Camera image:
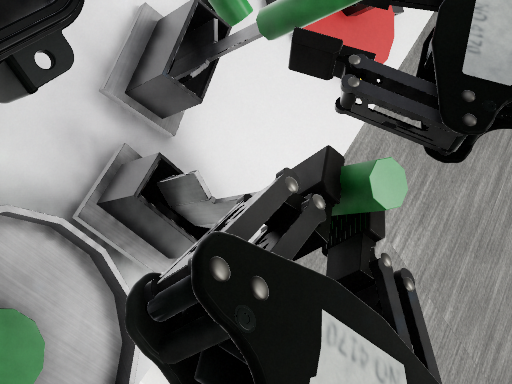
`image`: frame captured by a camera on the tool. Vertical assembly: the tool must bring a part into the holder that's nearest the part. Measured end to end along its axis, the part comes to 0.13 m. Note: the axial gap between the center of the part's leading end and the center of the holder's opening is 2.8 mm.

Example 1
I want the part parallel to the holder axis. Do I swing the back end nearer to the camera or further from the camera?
further

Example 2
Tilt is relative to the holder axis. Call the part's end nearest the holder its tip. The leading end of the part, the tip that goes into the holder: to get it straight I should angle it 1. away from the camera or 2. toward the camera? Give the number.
2
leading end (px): (189, 204)
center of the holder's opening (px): (185, 205)
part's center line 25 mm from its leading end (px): (215, 199)
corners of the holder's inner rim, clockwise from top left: (161, 158), (227, 214), (209, 250), (139, 194)
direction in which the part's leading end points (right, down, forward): [-0.53, 0.10, 0.84]
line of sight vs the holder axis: 35 deg
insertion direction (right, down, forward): [-0.65, 0.12, 0.75]
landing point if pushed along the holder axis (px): (186, 205)
